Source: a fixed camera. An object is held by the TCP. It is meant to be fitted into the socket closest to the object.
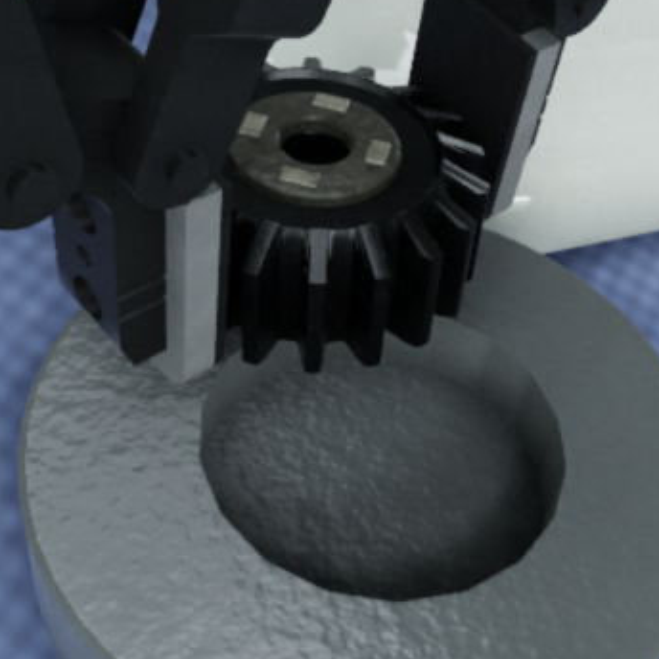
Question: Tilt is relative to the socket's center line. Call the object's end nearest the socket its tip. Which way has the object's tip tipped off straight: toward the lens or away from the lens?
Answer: Toward the lens, by 2.4°.
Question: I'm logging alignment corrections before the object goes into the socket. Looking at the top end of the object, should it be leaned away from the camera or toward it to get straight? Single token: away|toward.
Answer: toward
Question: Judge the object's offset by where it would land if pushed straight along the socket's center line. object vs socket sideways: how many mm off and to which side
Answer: 16.3 mm, left
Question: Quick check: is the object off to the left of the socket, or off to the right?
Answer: It's off to the left.
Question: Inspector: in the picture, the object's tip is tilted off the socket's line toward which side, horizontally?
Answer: Right
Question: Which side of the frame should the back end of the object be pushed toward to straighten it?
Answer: Right
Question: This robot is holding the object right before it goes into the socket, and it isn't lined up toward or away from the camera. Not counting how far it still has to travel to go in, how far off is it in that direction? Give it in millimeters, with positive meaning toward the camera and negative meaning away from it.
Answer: -30.0 mm
